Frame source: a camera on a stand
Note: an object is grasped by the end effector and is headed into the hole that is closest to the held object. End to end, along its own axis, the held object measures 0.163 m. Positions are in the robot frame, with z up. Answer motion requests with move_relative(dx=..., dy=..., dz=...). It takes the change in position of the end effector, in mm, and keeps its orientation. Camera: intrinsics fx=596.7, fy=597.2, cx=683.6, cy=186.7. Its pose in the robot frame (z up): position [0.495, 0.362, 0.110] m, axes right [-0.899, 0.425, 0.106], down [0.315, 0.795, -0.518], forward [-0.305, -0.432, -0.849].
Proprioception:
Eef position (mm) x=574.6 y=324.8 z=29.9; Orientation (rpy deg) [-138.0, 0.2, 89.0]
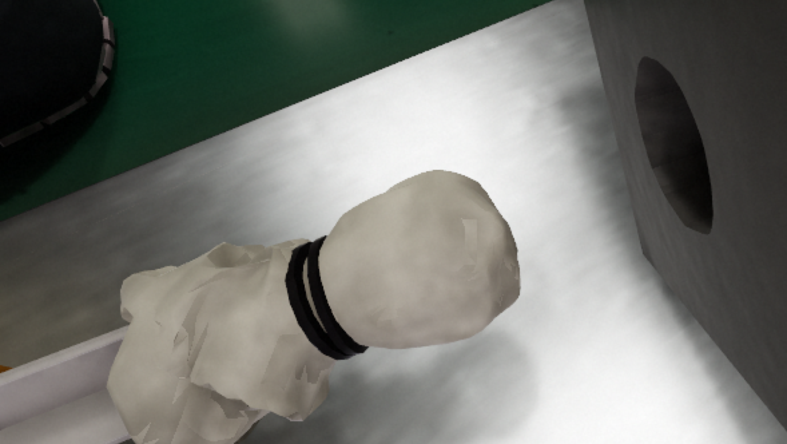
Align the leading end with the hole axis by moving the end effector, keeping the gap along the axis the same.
move_relative(dx=0.0, dy=-5.0, dz=-1.4)

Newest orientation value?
[-138.0, 0.2, 89.0]
